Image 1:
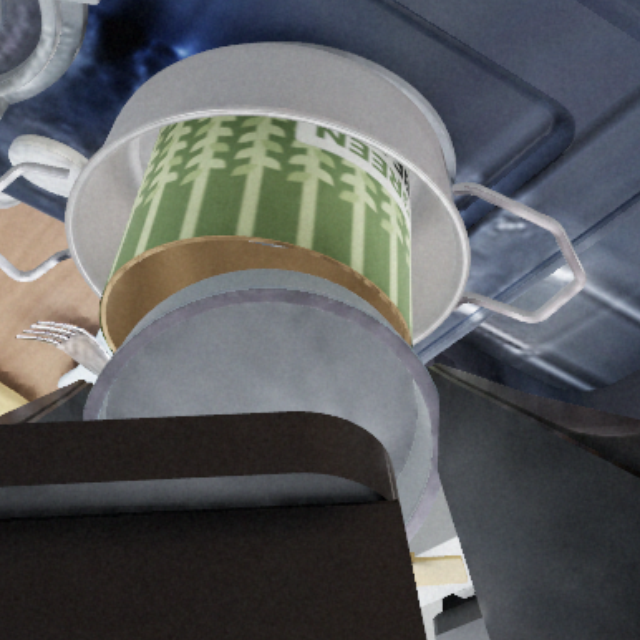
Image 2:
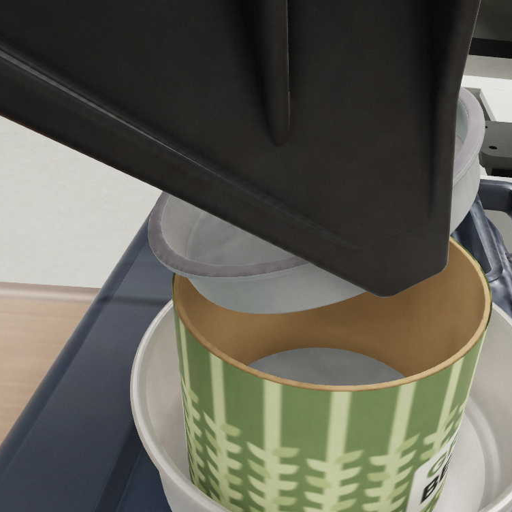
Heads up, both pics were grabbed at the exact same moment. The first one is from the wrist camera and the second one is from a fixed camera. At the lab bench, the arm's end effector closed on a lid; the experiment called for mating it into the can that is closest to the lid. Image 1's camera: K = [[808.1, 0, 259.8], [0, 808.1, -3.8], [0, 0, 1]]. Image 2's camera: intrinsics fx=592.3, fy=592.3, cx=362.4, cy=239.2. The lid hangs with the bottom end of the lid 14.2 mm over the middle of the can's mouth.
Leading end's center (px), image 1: (262,411)
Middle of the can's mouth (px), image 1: (252,341)
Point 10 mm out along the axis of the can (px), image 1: (245,388)
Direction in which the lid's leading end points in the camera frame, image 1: [-0.03, -0.20, 0.98]
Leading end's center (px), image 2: (329,204)
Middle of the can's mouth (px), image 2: (335,274)
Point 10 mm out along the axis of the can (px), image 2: (338,232)
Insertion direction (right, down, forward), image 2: [-0.09, 0.84, 0.53]
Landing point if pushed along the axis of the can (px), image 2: (325,265)
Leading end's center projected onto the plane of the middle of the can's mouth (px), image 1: (271,342)

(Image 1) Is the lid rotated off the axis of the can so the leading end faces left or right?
Left

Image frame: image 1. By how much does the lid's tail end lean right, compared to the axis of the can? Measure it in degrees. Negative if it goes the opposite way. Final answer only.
7

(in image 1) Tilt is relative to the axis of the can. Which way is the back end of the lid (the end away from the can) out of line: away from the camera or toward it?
Toward it

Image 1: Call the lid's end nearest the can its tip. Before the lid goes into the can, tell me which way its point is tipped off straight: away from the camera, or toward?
Away

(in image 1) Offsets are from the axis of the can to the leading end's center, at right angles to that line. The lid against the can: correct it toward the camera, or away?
away

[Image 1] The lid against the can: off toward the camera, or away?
toward the camera
